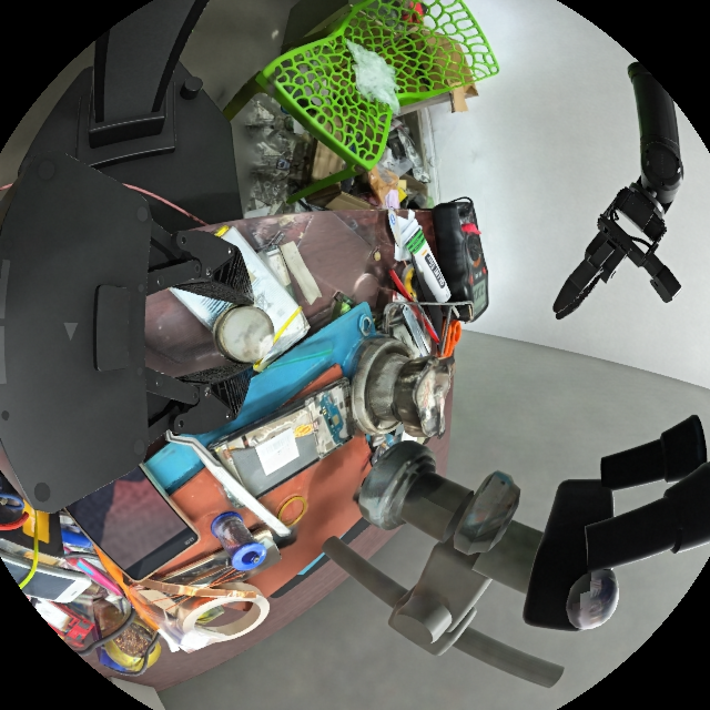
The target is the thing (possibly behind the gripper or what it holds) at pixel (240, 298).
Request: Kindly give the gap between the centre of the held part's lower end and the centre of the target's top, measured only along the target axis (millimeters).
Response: 12.2 mm

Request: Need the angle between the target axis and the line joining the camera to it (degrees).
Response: 22 deg

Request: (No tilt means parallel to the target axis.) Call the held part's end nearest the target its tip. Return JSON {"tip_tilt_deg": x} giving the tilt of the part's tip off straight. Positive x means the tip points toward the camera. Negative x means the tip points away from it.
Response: {"tip_tilt_deg": -7}

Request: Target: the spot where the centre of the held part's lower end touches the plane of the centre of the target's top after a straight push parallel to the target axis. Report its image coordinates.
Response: (234, 331)

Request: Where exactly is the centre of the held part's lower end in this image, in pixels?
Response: (240, 334)

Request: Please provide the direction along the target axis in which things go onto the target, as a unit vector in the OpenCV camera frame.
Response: [-0.70, -0.21, 0.69]

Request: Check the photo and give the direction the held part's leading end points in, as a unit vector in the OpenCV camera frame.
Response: [-0.64, -0.06, 0.77]

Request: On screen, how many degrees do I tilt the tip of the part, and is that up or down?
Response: 7°, up

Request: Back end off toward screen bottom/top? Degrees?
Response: Toward screen top, 7°

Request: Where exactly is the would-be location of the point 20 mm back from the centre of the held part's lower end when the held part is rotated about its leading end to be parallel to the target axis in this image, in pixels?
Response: (251, 338)
